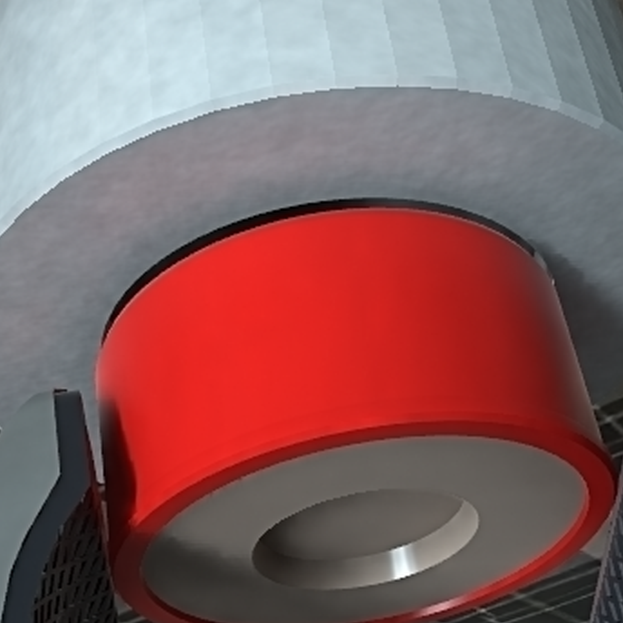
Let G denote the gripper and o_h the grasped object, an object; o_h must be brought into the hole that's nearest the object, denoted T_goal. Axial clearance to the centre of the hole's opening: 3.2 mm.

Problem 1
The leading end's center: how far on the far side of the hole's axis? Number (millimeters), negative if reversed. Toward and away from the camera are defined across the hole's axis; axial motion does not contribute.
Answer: -3.9
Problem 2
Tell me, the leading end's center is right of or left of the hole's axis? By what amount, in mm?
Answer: Left, 0.4 mm
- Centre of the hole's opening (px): [331, 345]
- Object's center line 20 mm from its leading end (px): [359, 509]
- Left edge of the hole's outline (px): [107, 380]
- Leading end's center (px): [328, 351]
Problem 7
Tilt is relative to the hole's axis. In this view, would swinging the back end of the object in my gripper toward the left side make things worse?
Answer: No
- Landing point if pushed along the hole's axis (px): [325, 327]
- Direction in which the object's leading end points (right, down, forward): [-0.17, -0.86, 0.49]
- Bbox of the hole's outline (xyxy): [101, 198, 555, 454]
